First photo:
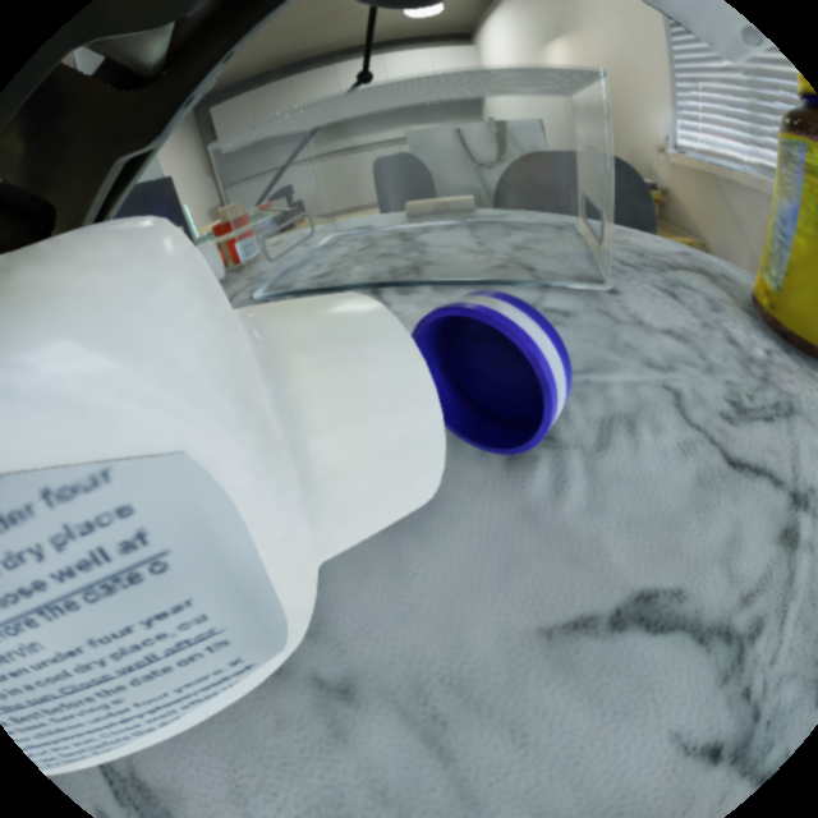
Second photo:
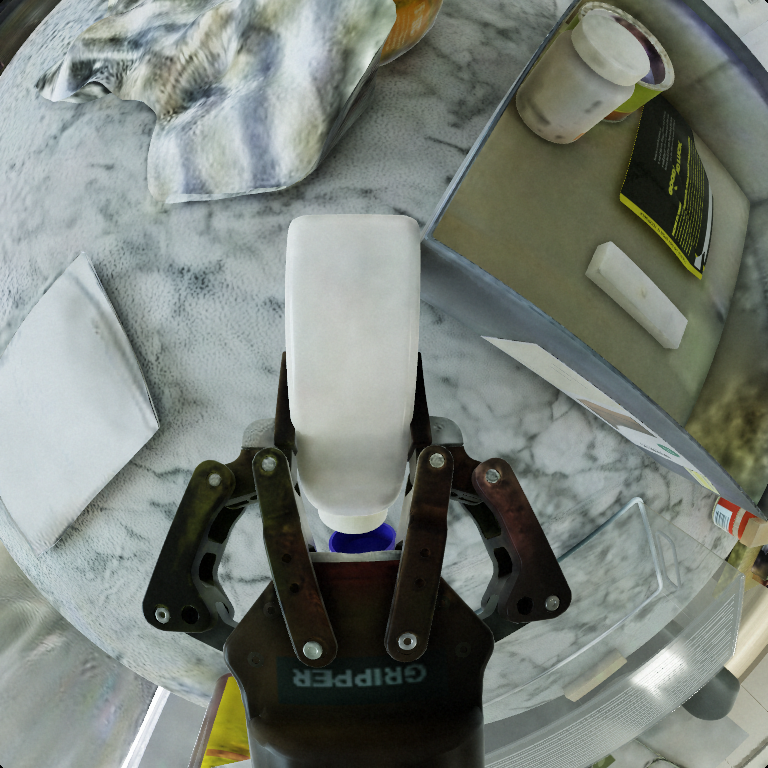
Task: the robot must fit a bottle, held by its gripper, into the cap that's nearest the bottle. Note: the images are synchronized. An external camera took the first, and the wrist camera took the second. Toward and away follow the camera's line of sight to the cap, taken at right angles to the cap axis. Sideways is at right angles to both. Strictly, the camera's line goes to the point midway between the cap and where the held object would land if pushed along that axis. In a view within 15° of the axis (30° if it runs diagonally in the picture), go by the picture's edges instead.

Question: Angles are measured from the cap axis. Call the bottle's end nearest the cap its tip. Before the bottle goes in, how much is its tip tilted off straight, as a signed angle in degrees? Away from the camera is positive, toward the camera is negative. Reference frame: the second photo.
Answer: +13.0°

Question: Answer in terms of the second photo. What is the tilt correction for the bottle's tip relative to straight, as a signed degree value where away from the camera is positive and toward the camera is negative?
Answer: -13.0°

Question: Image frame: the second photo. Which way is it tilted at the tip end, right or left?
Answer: left

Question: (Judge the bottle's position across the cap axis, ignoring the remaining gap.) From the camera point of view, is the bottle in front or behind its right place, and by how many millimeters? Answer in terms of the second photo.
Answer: In front, 16.1 mm
